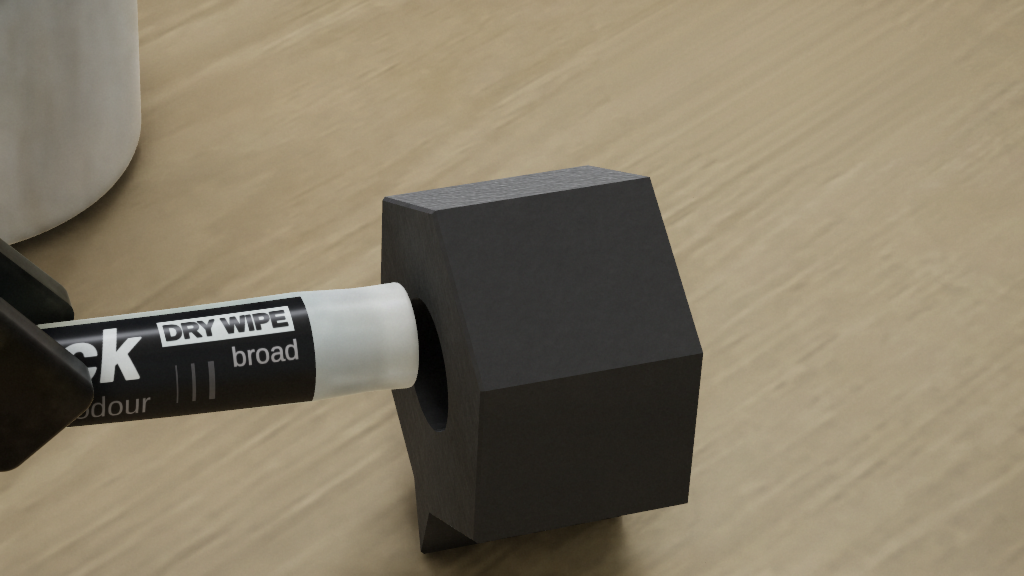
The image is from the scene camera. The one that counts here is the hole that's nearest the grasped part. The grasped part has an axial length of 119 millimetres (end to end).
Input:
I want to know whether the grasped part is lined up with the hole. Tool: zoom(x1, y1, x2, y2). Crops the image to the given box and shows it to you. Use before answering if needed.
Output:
zoom(10, 0, 580, 570)
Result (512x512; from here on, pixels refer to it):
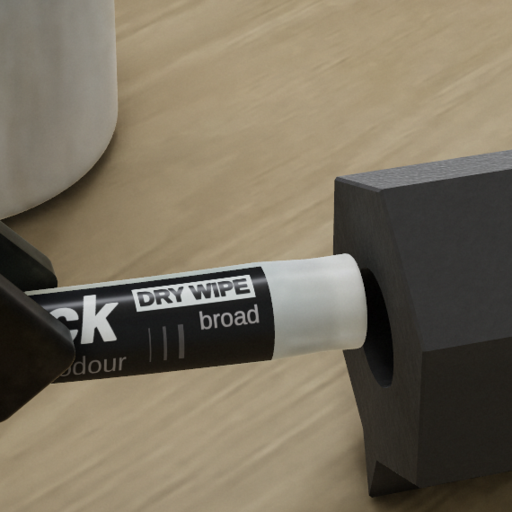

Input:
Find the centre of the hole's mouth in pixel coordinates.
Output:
(374, 329)

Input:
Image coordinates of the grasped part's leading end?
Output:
(354, 301)

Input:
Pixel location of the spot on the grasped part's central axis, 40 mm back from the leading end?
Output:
(146, 325)

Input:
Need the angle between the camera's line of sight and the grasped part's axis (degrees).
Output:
74°

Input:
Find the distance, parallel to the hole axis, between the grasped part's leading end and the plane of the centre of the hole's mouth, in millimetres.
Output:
4 mm

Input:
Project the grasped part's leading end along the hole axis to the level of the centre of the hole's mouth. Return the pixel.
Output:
(372, 298)

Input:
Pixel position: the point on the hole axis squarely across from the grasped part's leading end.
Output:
(355, 332)

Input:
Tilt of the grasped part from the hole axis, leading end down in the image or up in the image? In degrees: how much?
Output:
Down, 3°

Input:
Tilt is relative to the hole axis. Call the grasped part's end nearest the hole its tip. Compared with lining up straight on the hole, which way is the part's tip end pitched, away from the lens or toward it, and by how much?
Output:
Away from the lens, 2°

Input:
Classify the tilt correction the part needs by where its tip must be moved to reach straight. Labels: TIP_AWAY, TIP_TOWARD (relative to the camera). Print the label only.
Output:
TIP_TOWARD

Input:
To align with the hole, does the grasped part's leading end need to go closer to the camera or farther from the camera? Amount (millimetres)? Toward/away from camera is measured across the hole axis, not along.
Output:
Farther, 3 mm
